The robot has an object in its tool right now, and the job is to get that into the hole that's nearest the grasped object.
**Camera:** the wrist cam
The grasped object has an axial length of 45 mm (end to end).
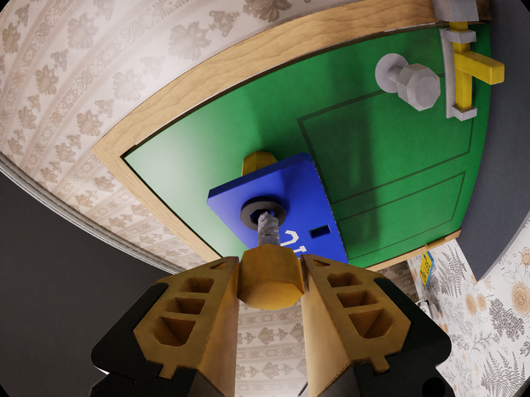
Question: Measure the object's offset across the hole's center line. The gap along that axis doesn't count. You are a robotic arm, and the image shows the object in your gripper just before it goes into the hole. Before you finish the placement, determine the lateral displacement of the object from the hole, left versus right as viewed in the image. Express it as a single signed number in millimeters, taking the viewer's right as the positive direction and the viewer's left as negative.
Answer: +2.6 mm
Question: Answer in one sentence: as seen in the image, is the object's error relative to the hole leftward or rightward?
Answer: Its error is rightward.
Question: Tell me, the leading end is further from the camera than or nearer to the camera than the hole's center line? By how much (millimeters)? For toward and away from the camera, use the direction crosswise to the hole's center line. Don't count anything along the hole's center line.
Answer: 1.5 mm nearer
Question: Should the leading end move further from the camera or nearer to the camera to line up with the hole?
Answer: Further
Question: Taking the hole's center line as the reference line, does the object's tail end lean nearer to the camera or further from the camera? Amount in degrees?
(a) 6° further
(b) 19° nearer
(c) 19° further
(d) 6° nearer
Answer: d
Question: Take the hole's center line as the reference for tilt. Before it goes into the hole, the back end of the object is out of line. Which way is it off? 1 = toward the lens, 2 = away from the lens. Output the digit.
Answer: 1
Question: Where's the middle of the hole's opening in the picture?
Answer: [263, 217]
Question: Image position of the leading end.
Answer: [268, 217]
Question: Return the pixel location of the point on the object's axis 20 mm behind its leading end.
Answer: [269, 247]
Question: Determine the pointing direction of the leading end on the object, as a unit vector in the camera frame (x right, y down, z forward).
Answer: [-0.01, -0.60, 0.80]
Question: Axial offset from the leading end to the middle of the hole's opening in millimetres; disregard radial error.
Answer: 1.6 mm
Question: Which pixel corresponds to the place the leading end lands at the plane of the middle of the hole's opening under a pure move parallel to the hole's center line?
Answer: [268, 215]
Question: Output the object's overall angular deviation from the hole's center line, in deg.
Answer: 6
